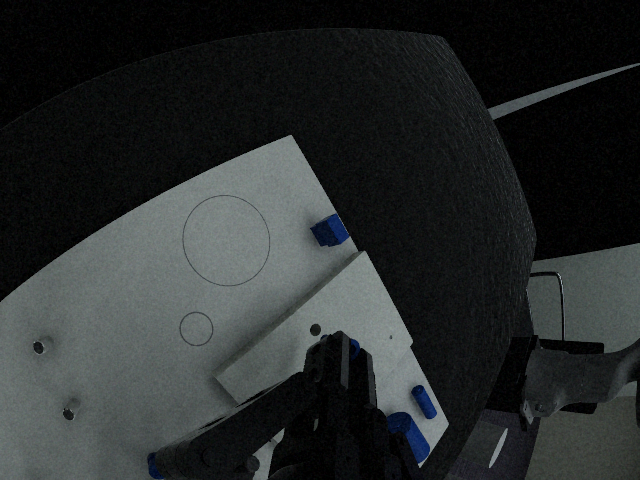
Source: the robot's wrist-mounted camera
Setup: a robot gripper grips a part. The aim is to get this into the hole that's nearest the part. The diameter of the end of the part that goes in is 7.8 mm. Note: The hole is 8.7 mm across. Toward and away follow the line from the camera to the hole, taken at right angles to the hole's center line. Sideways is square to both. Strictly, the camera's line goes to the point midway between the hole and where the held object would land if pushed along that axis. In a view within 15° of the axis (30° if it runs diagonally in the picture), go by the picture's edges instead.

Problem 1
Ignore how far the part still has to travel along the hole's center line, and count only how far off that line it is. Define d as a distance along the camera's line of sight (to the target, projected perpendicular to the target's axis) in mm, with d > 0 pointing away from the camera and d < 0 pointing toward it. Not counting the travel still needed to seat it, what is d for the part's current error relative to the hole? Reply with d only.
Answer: -8.1
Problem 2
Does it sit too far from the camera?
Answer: No.
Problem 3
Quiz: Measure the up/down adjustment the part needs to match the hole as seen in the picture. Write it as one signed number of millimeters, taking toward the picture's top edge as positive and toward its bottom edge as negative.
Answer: +5.5 mm
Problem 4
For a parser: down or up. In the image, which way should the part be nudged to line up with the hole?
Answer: up
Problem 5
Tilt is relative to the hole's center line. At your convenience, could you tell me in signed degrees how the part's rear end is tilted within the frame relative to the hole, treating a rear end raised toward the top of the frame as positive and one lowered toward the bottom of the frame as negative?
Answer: -5°
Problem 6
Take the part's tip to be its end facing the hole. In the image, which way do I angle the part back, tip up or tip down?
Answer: Tip down
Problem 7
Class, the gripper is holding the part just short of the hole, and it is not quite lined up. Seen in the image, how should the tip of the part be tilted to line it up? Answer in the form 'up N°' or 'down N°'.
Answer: down 5°
